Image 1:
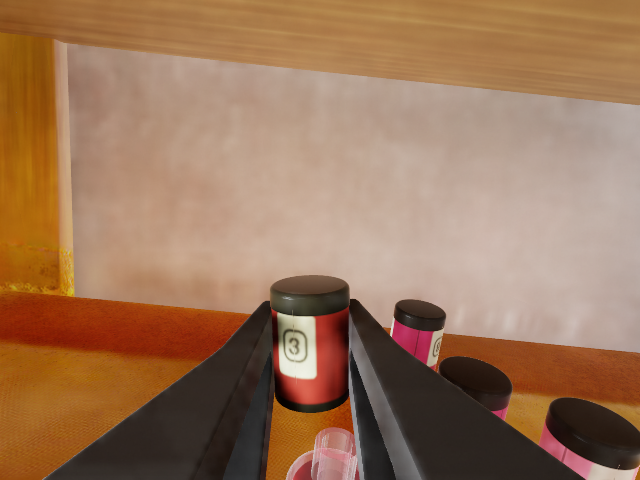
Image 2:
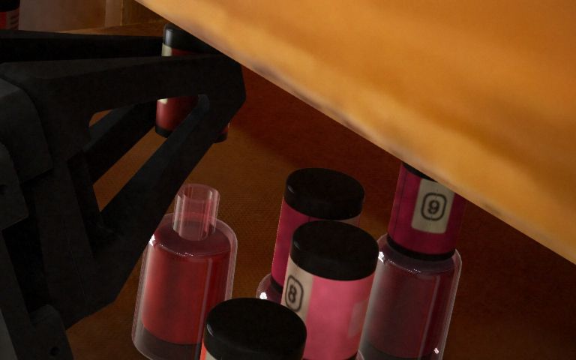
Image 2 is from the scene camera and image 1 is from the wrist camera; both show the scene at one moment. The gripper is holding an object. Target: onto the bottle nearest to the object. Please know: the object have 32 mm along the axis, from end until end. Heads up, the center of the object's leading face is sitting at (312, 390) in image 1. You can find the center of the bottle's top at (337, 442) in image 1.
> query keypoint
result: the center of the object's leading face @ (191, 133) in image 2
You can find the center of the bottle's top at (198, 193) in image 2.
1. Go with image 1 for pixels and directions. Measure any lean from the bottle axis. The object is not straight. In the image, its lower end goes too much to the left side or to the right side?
right
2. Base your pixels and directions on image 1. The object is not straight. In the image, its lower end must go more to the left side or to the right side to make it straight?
left
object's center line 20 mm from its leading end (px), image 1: (310, 324)
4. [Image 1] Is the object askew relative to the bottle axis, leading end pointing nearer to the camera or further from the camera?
nearer
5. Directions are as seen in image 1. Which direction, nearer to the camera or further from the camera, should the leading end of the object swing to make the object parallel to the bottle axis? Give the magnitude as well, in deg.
4° further
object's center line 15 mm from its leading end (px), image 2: (196, 84)
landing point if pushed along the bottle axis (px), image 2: (185, 179)
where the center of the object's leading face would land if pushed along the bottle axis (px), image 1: (306, 436)
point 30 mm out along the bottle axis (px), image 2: (210, 100)
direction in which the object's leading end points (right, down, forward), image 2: [-0.12, 0.95, 0.28]
